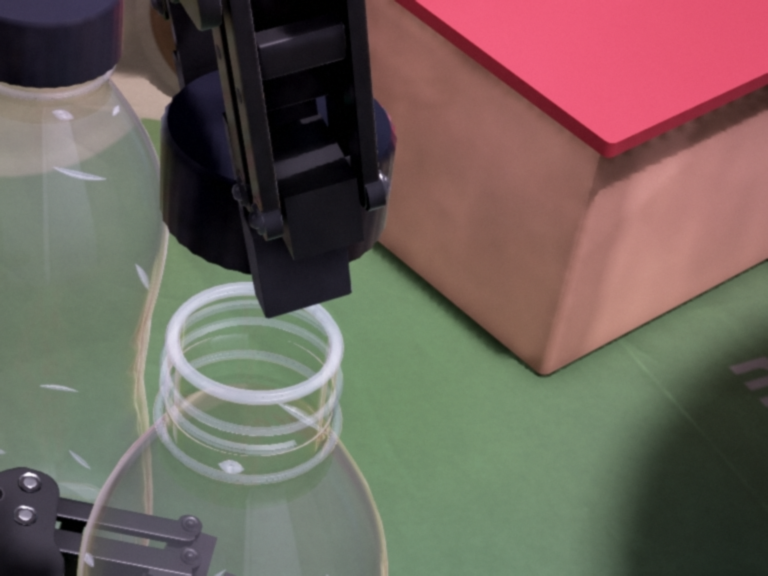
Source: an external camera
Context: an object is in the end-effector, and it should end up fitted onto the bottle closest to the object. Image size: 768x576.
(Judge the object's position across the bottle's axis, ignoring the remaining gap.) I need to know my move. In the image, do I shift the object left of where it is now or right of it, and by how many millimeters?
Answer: Left of it, 1.3 mm

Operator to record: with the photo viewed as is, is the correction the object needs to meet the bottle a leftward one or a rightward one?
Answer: Leftward

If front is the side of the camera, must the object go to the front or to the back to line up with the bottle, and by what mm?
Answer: To the front, 2.3 mm.

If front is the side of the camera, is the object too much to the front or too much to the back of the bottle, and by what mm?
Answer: Too much to the back, 2.3 mm.

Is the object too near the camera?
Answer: No
